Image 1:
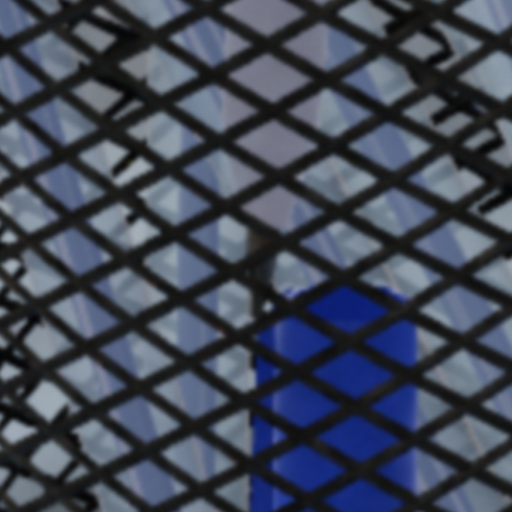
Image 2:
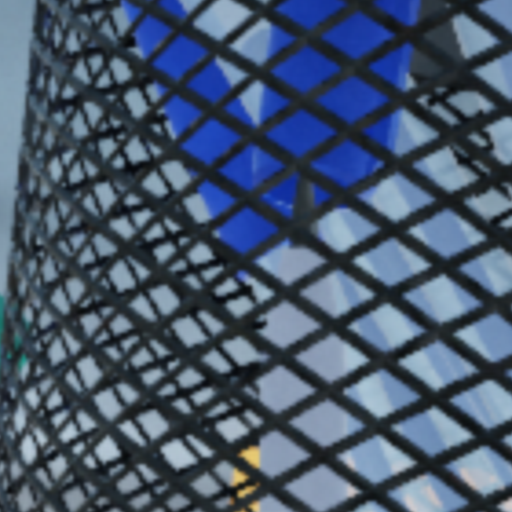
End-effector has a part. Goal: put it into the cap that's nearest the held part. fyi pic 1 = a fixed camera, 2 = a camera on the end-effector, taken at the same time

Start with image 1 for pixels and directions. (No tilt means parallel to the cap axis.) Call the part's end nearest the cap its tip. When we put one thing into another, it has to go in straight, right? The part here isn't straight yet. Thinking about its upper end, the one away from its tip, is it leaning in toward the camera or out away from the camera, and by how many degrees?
Out away from the camera, 16 degrees.

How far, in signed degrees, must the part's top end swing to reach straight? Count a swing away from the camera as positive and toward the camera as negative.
-16°

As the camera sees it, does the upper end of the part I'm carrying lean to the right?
Yes

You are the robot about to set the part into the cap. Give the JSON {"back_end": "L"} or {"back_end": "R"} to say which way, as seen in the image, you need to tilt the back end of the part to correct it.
{"back_end": "L"}

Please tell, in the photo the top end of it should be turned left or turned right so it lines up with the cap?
left

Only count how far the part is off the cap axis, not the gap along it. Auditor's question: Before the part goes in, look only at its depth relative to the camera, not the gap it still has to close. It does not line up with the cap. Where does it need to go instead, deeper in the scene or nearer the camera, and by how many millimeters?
Deeper in the scene, 7 mm

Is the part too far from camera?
No

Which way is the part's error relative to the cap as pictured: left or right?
Left

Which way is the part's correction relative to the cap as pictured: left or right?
Right

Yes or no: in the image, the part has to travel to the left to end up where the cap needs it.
No
